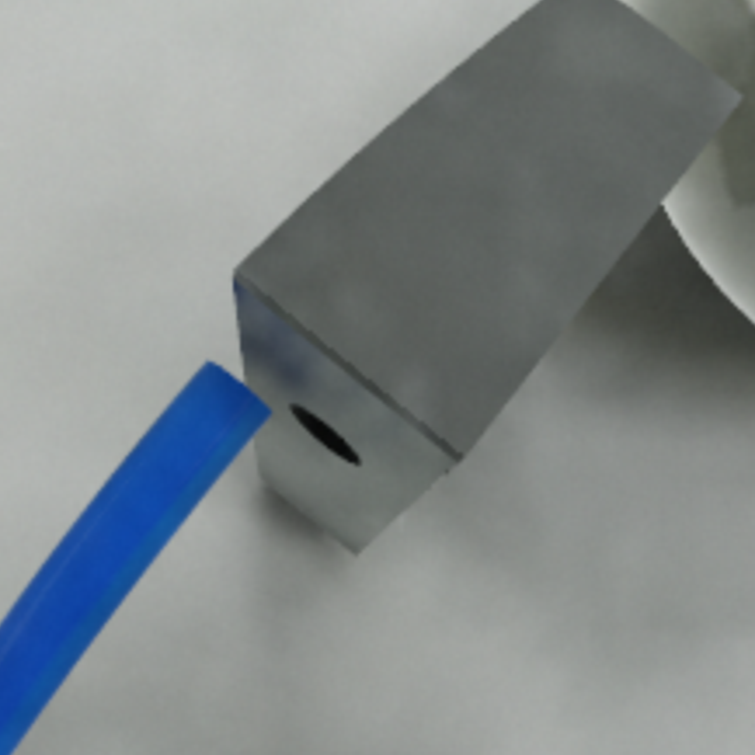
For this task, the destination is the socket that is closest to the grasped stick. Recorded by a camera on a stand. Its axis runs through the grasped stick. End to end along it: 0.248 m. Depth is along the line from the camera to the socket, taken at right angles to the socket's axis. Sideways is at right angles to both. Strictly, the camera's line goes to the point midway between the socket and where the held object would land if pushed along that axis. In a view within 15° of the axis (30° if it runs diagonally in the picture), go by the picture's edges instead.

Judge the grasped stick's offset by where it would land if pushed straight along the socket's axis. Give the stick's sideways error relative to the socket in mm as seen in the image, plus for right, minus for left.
-9 mm

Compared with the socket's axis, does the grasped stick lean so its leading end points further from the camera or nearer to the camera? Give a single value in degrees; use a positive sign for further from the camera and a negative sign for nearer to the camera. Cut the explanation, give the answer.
-5

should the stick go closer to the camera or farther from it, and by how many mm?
farther from the camera, 6 mm
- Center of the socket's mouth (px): [324, 435]
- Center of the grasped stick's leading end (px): [240, 385]
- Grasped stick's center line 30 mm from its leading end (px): [43, 630]
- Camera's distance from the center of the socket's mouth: 8.1 cm
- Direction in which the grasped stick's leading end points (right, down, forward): [0.58, -0.75, 0.31]
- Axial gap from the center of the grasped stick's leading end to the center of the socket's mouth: 3 mm
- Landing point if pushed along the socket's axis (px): [263, 360]
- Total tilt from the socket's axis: 5°
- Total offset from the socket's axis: 11 mm
